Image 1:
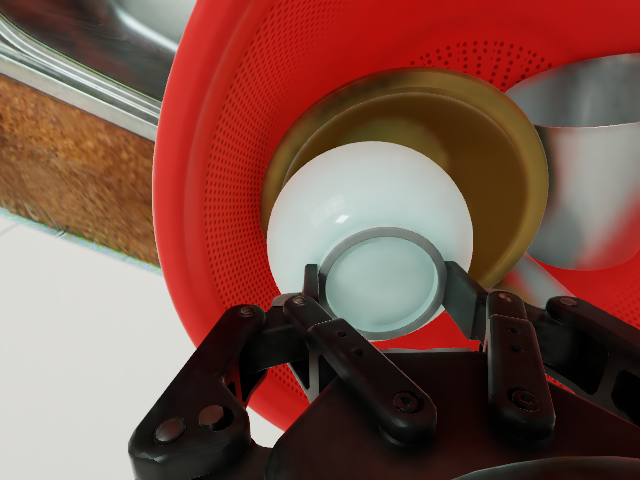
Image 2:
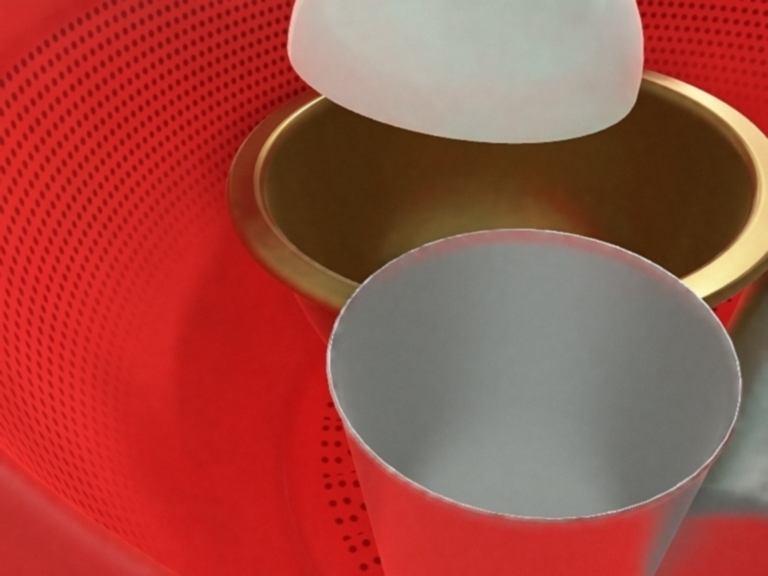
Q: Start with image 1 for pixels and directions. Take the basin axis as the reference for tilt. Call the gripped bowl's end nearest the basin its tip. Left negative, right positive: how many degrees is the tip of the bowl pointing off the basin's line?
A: -6°

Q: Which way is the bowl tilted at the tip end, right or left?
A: Left

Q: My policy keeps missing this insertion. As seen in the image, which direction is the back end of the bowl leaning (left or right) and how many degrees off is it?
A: Right, 6 degrees

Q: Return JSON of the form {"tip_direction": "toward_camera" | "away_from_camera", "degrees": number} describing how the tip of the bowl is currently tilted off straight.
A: {"tip_direction": "away_from_camera", "degrees": 7}

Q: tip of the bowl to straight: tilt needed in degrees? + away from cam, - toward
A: -7°

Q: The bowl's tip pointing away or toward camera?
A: away

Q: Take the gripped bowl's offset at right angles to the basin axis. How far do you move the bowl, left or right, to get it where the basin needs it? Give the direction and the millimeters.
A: 23.3 mm right

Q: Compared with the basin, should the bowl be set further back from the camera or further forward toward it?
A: Further back

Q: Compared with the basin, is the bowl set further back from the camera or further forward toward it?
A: Further forward
